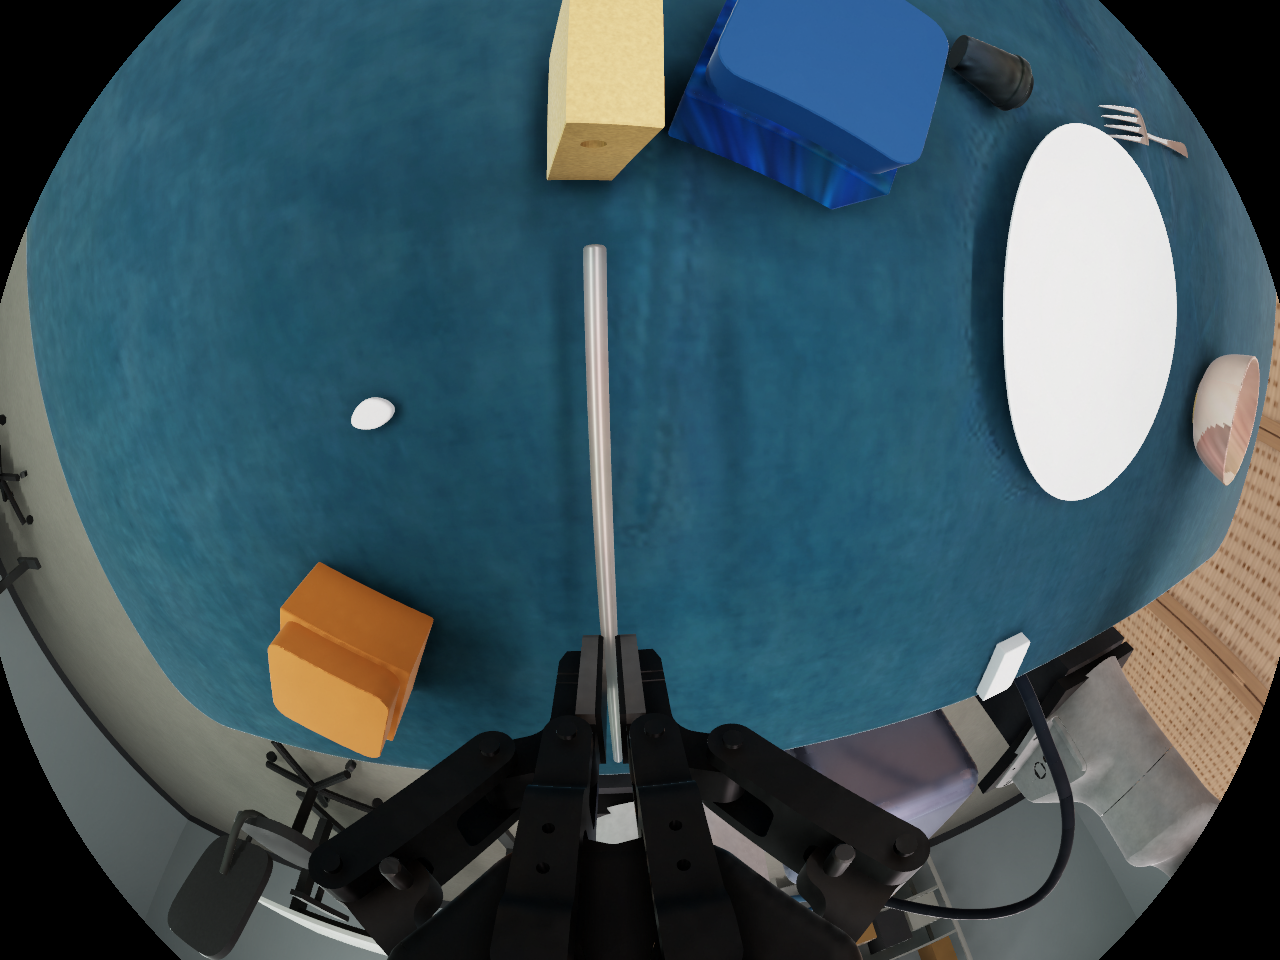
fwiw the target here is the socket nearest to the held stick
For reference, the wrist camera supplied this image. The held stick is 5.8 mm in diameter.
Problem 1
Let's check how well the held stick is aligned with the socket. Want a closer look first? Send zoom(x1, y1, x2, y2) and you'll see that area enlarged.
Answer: zoom(430, 80, 710, 360)
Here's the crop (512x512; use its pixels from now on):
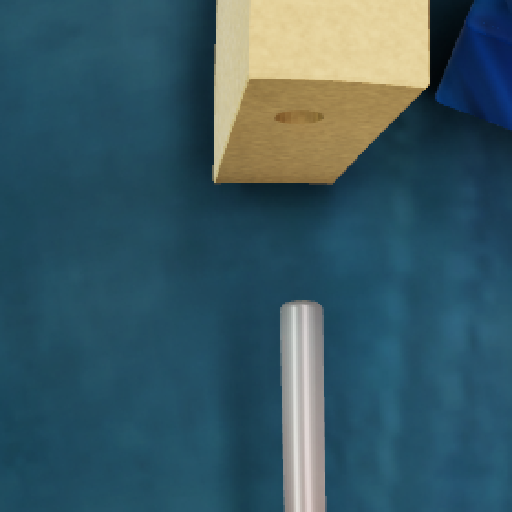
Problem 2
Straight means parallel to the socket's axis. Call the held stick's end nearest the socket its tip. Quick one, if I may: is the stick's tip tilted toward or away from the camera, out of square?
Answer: Away
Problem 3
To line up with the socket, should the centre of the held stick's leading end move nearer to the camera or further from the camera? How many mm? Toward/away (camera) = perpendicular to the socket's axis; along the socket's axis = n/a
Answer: 1.7 mm nearer
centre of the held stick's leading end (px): (301, 303)
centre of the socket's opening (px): (299, 117)
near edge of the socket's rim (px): (299, 110)
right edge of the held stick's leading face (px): (322, 302)
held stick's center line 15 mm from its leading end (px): (302, 407)
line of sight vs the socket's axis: 72°
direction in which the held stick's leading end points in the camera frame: [-0.02, -0.95, -0.30]
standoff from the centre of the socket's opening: 27.5 mm
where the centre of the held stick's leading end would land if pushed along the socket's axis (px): (300, 120)
